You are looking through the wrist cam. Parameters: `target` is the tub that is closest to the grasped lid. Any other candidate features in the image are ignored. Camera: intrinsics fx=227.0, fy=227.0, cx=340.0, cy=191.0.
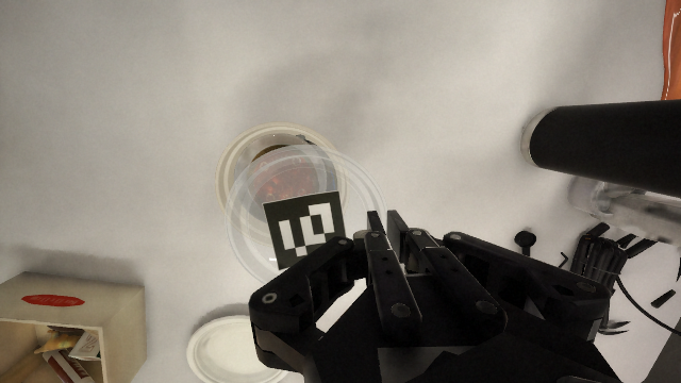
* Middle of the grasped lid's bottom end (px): (308, 224)
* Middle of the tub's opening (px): (284, 191)
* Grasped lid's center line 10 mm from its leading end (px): (307, 229)
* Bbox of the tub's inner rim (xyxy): [218, 126, 347, 246]
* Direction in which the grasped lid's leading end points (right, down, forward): [-0.03, -0.27, 0.96]
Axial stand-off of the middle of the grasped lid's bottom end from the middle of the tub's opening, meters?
Unclear from this far: probably 0.019 to 0.040 m. A closer look would help.
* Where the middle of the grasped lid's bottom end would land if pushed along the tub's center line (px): (310, 209)
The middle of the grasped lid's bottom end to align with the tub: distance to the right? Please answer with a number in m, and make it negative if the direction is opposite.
-0.026
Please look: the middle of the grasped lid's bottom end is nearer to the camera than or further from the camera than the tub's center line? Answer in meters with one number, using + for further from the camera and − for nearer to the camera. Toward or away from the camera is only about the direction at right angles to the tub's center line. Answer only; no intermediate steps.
0.010
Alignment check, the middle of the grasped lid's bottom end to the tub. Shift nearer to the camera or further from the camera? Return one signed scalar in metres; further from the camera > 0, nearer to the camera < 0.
-0.010
